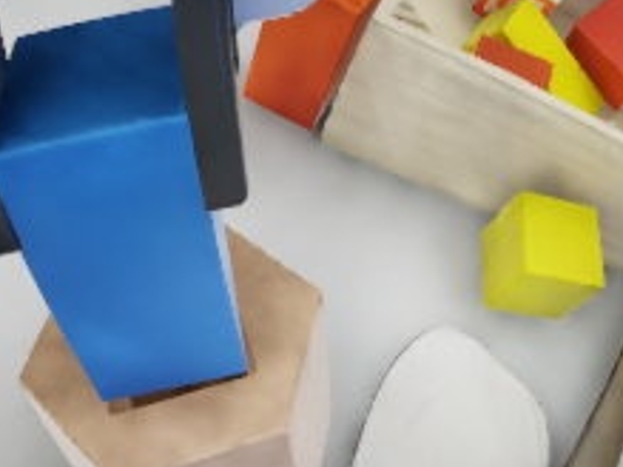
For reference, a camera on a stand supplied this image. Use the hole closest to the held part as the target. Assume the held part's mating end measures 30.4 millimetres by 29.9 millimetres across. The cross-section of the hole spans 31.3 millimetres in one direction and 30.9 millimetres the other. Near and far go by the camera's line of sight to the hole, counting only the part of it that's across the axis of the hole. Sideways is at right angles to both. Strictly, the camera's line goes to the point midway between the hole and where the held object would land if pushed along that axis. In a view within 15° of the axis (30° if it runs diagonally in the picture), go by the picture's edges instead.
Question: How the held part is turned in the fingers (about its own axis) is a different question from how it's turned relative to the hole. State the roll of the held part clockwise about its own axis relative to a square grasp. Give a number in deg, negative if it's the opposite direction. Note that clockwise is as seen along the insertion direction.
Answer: 0

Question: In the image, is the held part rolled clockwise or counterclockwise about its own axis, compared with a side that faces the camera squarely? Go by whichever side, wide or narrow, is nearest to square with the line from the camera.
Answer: clockwise

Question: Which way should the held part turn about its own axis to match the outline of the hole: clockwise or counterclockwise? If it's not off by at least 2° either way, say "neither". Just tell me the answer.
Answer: counterclockwise

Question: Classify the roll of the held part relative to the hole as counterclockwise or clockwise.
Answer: clockwise

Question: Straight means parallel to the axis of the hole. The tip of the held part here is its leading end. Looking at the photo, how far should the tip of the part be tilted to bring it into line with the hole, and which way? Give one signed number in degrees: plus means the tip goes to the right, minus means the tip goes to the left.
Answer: -2°

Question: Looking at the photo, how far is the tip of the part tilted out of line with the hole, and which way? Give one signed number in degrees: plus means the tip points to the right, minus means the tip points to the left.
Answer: 2°

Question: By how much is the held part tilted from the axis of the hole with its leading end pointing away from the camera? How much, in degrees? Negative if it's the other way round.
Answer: 3

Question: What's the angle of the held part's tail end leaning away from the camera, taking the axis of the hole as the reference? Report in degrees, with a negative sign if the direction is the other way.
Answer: -3

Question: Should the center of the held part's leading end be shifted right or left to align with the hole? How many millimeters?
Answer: 0 mm

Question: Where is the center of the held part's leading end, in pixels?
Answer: (167, 324)

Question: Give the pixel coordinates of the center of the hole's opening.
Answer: (168, 332)

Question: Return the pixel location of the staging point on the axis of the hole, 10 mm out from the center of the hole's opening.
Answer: (158, 299)

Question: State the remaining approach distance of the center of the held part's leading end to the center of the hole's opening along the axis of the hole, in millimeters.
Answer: 3 mm

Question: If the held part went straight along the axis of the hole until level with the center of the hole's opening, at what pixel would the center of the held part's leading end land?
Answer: (170, 333)

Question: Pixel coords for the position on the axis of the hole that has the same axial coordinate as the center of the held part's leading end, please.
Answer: (165, 324)
